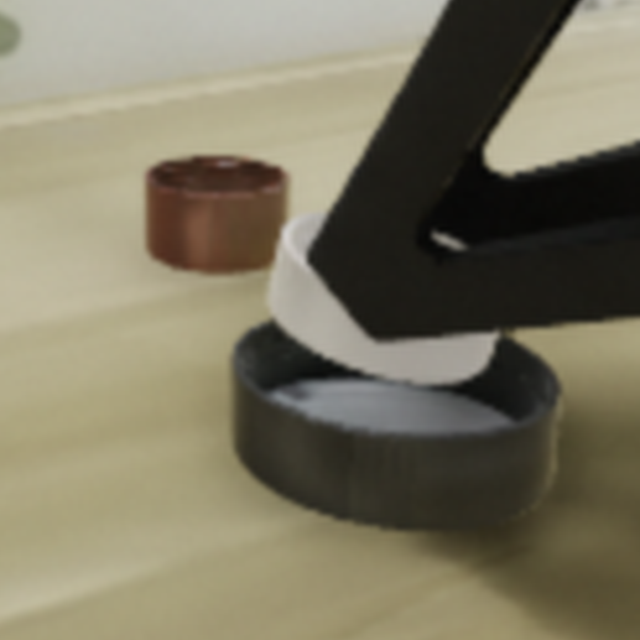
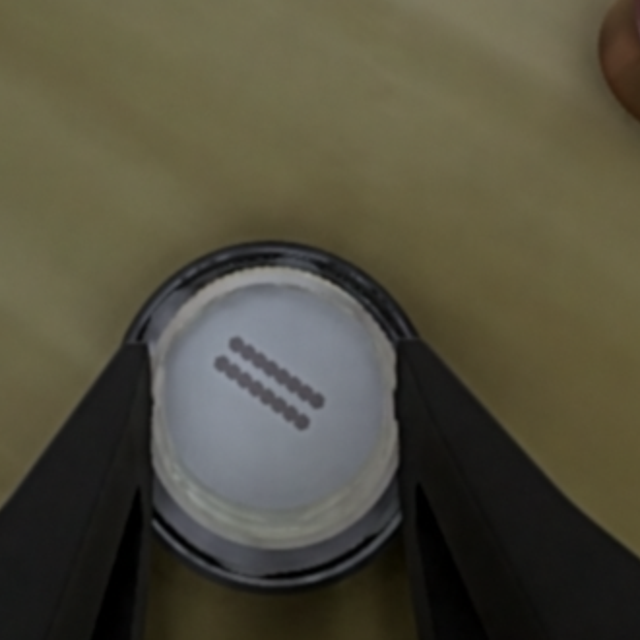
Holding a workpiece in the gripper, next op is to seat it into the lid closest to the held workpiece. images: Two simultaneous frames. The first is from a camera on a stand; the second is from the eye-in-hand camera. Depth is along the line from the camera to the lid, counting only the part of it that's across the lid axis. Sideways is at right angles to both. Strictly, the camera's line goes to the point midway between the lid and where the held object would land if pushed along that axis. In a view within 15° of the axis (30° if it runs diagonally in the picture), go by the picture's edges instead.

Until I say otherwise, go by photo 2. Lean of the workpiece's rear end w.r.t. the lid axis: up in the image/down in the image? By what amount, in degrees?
Down, 12°

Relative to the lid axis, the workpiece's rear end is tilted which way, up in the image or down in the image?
Down

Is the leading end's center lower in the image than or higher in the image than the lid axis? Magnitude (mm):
Higher, 2.1 mm

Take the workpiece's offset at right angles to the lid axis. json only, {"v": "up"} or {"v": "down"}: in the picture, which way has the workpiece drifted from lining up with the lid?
{"v": "up"}
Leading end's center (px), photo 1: [374, 326]
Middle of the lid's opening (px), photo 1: [388, 364]
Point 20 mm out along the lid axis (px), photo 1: [394, 231]
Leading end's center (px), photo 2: [272, 388]
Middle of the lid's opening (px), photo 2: [272, 407]
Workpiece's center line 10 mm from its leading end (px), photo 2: [273, 406]
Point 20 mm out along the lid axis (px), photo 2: [276, 405]
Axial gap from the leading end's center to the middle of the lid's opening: 5.4 mm
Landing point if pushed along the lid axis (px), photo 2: [271, 389]
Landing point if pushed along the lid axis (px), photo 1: [373, 361]

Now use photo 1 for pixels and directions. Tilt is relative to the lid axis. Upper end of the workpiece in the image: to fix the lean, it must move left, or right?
left

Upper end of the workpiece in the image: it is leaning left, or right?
right
